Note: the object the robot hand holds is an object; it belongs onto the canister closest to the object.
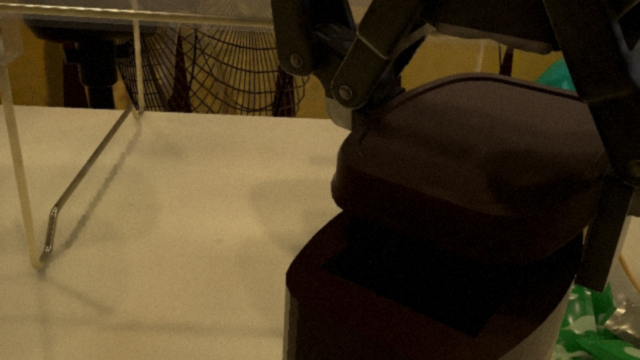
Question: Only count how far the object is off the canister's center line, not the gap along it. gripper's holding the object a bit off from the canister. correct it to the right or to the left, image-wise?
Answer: to the left
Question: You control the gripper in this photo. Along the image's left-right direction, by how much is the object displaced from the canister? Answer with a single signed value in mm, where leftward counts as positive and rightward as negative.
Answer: -5.9 mm
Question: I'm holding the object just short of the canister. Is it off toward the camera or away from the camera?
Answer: It's off away from the camera.
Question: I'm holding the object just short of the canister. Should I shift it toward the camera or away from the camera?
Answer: I should shift it toward the camera.
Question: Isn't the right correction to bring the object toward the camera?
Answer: Yes
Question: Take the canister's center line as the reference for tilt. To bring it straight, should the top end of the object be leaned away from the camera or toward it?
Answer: Lean it 3 degrees away from the camera.
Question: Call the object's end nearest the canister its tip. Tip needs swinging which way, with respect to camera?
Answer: Toward the camera.
